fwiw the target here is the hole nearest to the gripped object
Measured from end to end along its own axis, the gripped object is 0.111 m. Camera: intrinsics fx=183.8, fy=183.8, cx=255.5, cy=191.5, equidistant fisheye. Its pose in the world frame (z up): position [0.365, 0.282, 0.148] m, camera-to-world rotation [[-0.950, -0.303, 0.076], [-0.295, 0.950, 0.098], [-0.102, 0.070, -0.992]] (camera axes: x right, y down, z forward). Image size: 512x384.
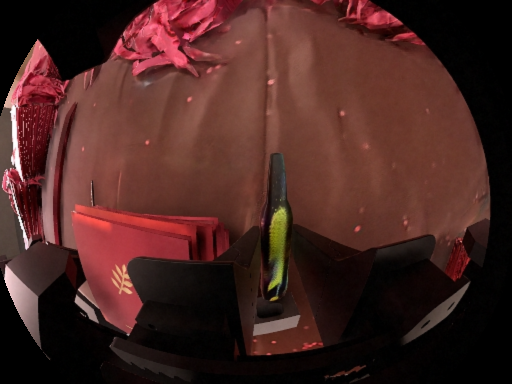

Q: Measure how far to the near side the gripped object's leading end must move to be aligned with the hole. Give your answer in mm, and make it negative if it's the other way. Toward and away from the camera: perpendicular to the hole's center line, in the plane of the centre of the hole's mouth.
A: 11.3
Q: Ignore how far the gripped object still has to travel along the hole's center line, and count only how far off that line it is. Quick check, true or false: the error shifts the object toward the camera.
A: False
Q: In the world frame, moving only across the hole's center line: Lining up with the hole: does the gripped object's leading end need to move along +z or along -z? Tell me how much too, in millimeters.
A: +z, 10.6 mm
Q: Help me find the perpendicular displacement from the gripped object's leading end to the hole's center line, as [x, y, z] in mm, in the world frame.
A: [0.9, 4.2, 10.6]
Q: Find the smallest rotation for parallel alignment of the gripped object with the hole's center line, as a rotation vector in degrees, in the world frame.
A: [-1, 0, 0]
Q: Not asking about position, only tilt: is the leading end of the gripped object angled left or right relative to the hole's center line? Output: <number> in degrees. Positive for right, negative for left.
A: 0
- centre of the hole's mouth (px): (269, 310)
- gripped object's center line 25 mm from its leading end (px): (274, 279)
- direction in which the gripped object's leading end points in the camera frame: [0.03, 0.92, 0.38]
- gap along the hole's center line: 1.0 mm
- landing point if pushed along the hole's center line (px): (273, 299)
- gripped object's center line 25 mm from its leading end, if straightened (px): (274, 279)
